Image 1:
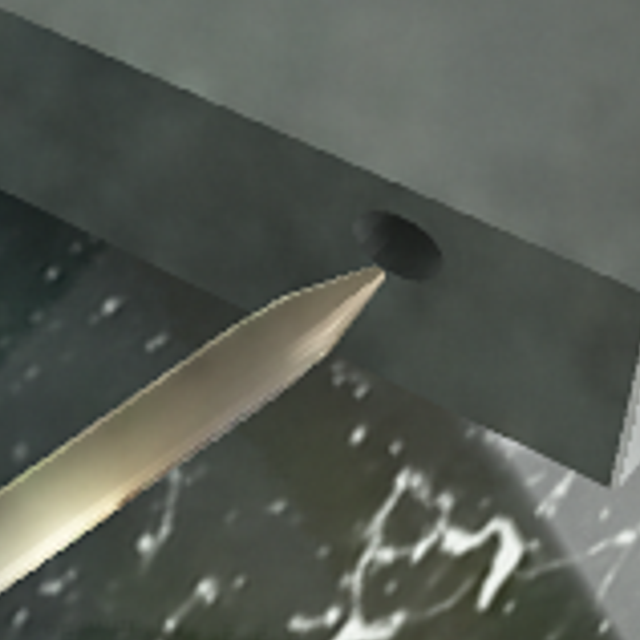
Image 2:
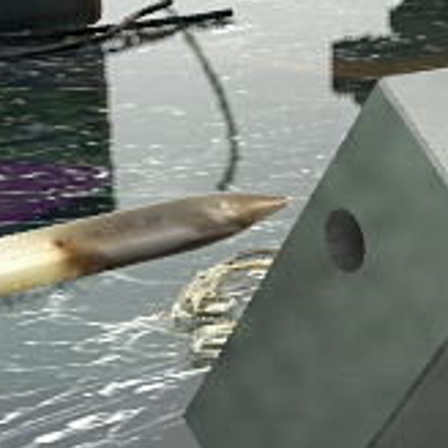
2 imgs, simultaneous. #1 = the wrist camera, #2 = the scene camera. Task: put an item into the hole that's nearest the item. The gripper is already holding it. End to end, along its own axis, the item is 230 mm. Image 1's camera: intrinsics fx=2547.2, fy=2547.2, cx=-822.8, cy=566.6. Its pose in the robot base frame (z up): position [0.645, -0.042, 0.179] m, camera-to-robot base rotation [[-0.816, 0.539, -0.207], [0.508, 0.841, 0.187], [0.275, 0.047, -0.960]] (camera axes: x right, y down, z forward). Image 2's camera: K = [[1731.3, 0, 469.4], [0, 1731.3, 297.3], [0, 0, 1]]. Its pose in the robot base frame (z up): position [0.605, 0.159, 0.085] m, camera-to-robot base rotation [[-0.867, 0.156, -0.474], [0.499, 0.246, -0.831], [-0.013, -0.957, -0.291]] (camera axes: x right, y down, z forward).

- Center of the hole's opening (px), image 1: (398, 246)
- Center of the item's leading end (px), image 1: (378, 272)
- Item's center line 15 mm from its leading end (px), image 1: (195, 403)
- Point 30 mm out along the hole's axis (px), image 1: (108, 573)
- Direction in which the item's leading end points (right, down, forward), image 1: [0.82, -0.55, 0.14]
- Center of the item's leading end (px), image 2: (284, 201)
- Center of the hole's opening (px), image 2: (344, 240)
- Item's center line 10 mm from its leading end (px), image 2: (187, 223)
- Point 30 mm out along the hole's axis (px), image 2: (71, 304)
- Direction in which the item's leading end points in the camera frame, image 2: [0.85, -0.23, 0.47]
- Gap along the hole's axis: 5.3 mm
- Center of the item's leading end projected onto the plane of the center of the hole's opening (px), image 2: (328, 192)
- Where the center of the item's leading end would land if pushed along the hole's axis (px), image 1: (430, 214)
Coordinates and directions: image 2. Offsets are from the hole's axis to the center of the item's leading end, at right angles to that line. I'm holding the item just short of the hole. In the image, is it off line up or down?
up
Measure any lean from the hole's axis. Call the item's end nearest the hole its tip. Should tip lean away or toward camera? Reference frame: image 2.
away
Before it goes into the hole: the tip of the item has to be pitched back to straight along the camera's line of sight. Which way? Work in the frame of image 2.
Away from the lens
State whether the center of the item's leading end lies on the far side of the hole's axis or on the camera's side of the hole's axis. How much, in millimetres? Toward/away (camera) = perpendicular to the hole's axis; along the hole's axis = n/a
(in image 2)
0.8 mm to the far side
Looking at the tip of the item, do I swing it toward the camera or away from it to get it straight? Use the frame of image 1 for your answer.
Toward
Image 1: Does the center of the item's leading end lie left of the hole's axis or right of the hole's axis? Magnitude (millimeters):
0.2 mm right
